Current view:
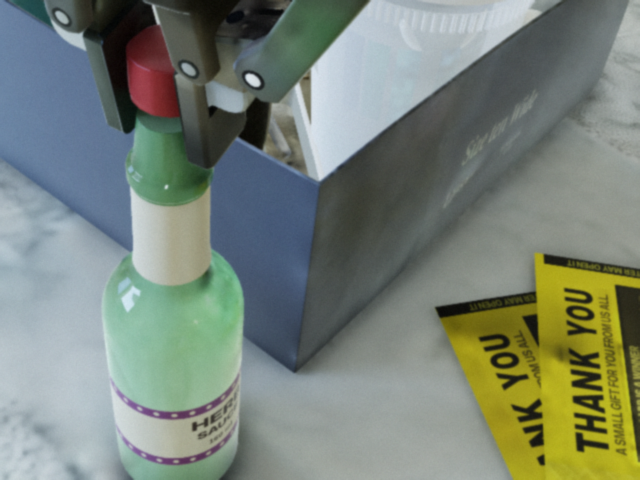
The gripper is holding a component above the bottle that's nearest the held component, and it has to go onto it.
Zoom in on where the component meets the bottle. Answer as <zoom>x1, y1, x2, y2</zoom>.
<zoom>120, 40, 240, 160</zoom>
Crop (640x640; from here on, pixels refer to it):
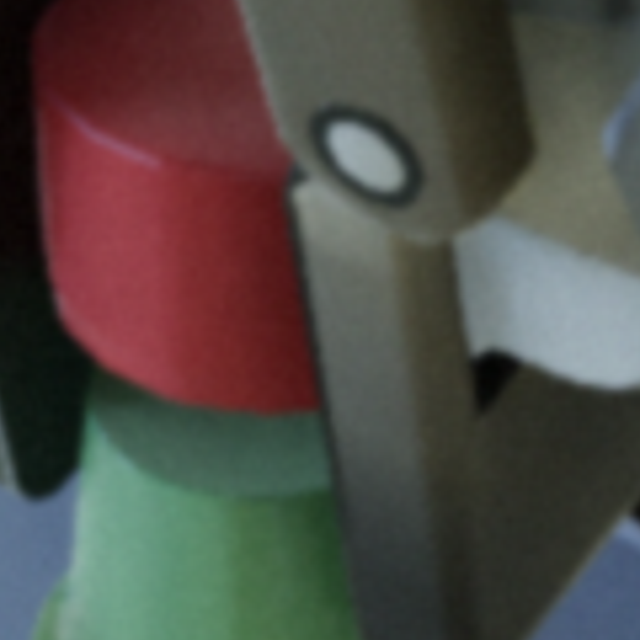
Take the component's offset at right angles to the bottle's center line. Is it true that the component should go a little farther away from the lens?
No
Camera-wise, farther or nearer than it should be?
Farther
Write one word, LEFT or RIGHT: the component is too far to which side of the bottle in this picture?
RIGHT
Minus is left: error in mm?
1.2 mm
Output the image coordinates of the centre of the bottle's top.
x=259, y=391
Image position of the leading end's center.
x=279, y=276
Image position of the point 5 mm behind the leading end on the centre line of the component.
x=278, y=197
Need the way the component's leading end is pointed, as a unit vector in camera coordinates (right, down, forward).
[-0.10, 0.69, 0.71]
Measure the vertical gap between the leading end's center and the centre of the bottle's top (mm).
6.2 mm
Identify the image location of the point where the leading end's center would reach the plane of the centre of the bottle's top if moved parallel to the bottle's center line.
x=282, y=372
